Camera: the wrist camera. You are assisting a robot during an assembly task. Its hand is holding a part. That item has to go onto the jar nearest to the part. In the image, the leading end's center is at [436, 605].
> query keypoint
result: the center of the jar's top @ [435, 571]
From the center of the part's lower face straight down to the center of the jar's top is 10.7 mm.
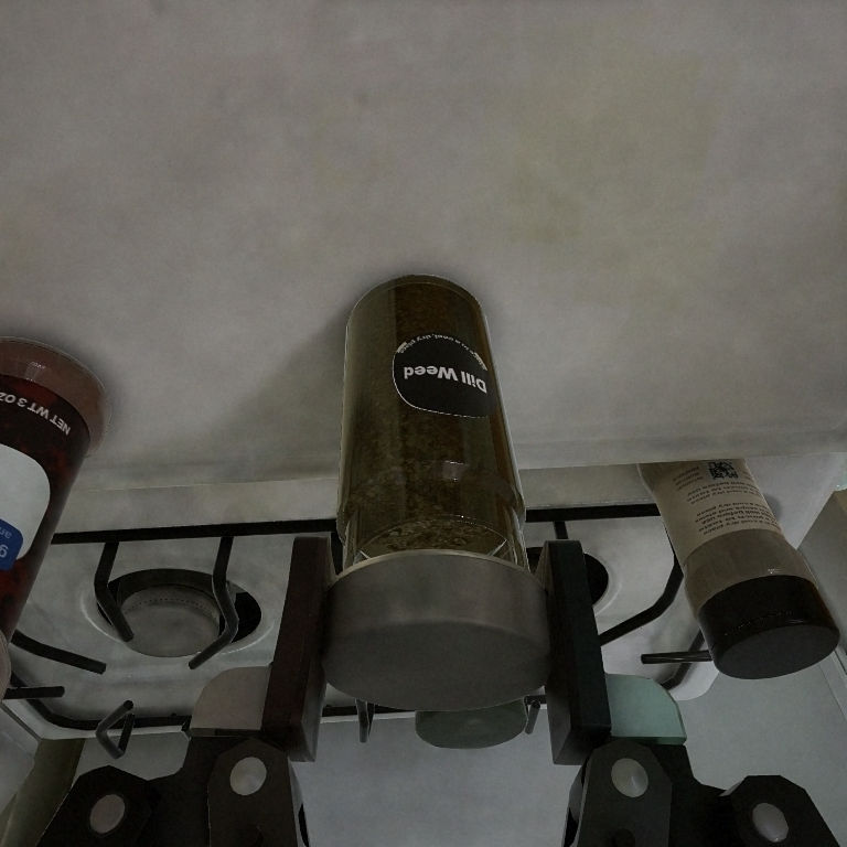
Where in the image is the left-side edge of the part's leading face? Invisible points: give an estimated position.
[323, 607]
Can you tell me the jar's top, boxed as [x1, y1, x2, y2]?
[344, 516, 524, 618]
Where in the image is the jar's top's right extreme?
[526, 565]
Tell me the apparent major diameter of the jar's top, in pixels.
180
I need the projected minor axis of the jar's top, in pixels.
101
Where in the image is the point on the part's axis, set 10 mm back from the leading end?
[436, 654]
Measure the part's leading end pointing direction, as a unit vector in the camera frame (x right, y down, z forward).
[0.01, -0.75, 0.66]
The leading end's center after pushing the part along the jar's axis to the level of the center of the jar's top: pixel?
[432, 560]
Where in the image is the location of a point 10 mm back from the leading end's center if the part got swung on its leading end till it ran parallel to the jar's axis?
[439, 652]
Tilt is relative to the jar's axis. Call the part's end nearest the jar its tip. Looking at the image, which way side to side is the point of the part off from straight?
Right
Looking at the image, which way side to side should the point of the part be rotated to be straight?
Left
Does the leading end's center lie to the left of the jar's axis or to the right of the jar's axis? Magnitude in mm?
0 mm
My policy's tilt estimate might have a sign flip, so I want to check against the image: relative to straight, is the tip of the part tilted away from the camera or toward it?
The tip is tilted toward the camera.
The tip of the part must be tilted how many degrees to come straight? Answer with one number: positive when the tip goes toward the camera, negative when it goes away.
-5°
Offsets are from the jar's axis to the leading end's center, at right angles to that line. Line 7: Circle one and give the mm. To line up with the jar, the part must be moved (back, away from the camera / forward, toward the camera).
Back, away from the camera, 4 mm
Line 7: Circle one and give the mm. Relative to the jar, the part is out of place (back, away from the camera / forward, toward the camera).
Forward, toward the camera, 4 mm
